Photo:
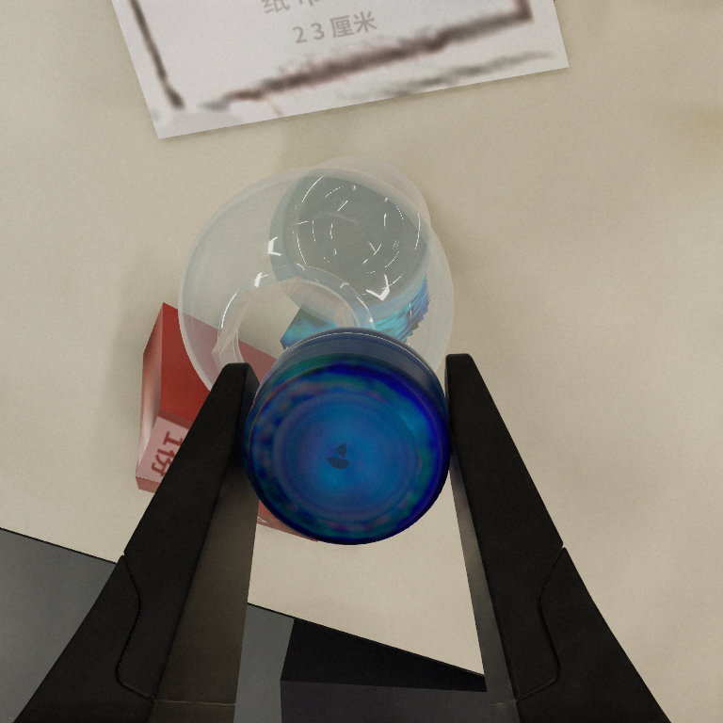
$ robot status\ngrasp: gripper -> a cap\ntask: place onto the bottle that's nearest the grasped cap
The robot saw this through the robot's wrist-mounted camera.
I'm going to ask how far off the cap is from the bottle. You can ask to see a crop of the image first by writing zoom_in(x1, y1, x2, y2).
zoom_in(180, 160, 610, 590)
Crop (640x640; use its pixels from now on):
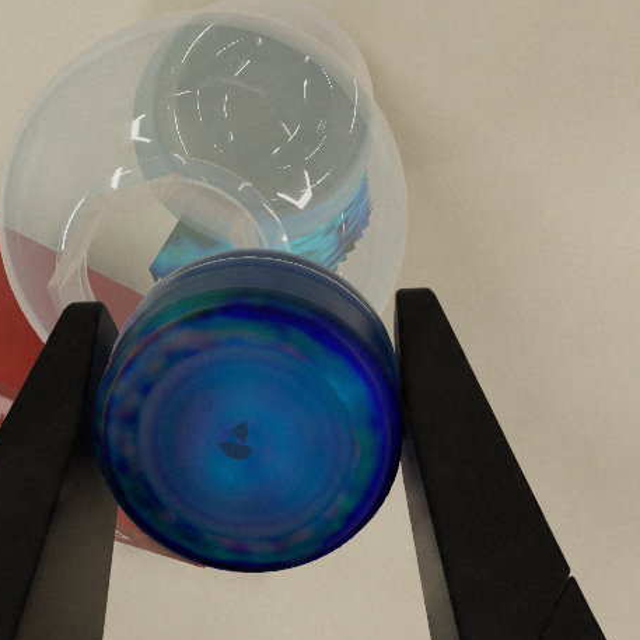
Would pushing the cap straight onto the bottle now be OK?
Not yet. Shift the cap 14.6 mm left. Then push it straight on.
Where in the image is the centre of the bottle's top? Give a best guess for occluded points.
(156, 299)
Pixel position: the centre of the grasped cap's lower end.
(256, 382)
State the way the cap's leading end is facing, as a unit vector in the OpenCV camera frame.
[0.06, -0.33, 0.94]
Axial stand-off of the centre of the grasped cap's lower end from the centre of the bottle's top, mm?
12.3 mm
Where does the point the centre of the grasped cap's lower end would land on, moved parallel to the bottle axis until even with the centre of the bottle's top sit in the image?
(264, 343)
